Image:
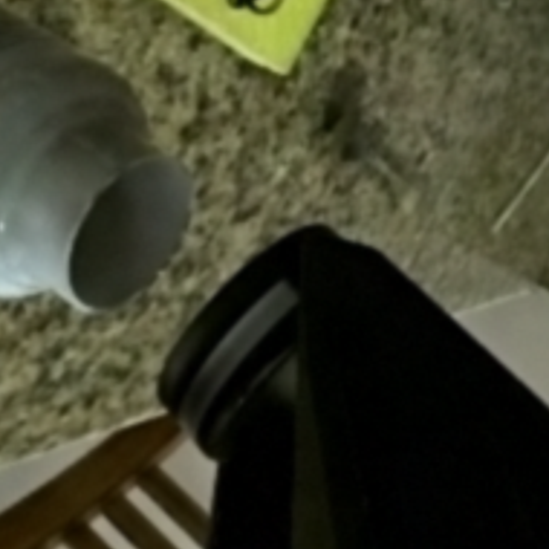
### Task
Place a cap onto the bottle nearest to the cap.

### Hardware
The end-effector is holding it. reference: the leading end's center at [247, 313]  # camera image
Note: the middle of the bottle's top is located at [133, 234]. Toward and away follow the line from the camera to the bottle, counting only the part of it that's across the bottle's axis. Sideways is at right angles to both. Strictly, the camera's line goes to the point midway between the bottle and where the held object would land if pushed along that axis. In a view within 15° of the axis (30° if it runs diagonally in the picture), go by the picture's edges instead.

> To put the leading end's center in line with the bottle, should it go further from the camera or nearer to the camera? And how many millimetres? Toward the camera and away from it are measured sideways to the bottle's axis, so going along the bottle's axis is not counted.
5.5 mm nearer
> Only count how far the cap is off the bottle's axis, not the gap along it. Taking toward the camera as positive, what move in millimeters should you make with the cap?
5.5 mm
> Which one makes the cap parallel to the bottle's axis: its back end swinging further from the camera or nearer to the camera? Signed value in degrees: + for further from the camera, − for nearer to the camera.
-10
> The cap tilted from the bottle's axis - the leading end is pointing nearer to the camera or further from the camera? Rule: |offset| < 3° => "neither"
Nearer
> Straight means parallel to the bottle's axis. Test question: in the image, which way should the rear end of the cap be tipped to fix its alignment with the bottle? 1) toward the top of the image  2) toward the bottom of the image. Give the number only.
1
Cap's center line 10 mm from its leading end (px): [288, 355]
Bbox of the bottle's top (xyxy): [61, 153, 194, 314]
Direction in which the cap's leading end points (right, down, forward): [-0.69, -0.60, 0.41]
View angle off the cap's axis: 74°
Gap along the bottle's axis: 24.6 mm
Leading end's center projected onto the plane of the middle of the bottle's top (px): [145, 246]
